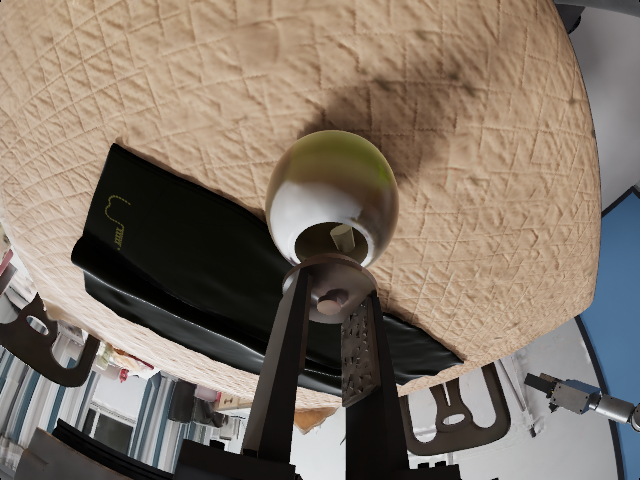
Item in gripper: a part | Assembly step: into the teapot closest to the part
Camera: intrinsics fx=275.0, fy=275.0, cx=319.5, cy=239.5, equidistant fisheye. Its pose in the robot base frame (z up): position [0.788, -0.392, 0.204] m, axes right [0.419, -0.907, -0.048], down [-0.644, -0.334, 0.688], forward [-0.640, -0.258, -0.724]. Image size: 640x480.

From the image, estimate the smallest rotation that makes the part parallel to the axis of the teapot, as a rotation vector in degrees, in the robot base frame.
[3, -4, 0]

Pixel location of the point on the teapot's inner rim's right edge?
(368, 251)

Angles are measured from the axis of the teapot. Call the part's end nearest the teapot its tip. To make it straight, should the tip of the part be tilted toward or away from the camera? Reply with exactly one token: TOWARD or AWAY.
TOWARD

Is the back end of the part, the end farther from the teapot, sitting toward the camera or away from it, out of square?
Toward the camera

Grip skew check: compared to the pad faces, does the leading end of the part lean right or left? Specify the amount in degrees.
0 degrees

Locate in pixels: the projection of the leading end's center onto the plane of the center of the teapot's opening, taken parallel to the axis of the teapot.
(331, 254)

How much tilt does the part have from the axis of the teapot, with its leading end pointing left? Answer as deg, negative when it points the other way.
-1

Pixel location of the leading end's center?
(330, 279)

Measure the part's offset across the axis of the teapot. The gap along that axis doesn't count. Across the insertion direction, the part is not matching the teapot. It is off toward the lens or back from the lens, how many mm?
Back from the lens, 2.7 mm.

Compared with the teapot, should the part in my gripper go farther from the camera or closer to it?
It should go closer to the camera.

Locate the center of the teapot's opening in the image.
(331, 250)

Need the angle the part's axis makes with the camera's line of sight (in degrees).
47 degrees

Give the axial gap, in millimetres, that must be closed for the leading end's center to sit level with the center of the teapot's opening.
17.6 mm

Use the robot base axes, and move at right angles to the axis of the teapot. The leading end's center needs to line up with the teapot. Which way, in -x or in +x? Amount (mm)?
+x, 2.3 mm

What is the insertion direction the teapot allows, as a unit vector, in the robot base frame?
[0.00, 0.00, -1.00]

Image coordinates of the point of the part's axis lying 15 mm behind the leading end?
(329, 303)

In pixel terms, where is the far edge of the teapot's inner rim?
(330, 274)

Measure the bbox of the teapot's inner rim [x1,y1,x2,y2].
[294, 221, 368, 274]

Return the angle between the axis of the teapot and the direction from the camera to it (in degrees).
46 degrees
